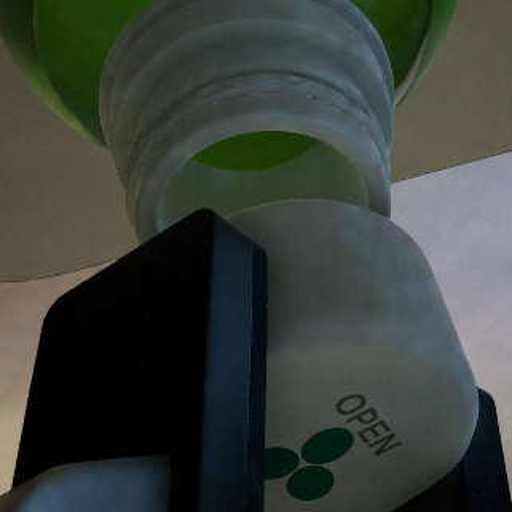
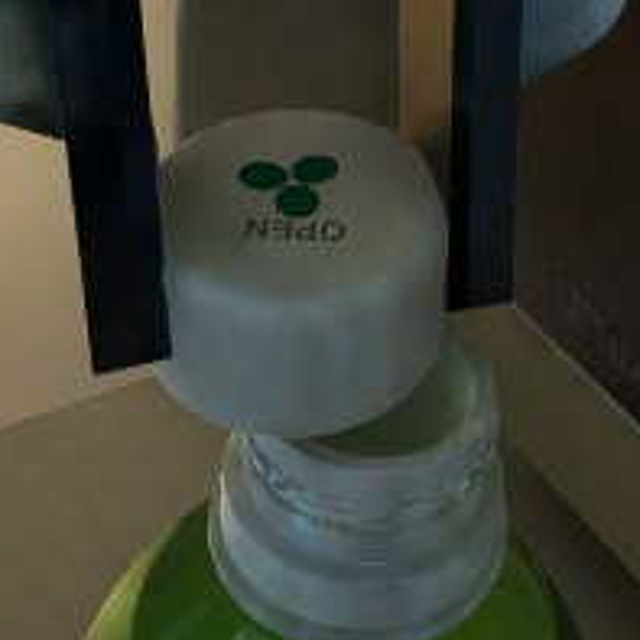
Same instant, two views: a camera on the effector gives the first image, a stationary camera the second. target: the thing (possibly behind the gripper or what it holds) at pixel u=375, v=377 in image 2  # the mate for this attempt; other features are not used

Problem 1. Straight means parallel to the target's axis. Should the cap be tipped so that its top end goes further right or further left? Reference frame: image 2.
right
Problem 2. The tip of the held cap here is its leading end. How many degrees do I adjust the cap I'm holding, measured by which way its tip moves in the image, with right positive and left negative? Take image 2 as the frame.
-3°
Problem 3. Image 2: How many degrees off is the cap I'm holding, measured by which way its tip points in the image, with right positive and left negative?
3°
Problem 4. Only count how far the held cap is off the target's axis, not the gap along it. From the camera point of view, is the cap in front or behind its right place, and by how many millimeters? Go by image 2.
Behind, 3 mm
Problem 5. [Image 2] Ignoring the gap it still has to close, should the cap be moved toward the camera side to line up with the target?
Yes
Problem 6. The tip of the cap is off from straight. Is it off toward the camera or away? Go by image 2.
away
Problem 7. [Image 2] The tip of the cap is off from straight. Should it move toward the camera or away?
toward
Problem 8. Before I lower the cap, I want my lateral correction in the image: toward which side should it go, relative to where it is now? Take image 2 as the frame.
The right.
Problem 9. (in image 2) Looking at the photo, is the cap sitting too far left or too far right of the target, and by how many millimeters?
Too far left, 9 mm
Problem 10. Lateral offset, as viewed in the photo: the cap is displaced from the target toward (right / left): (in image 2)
Left
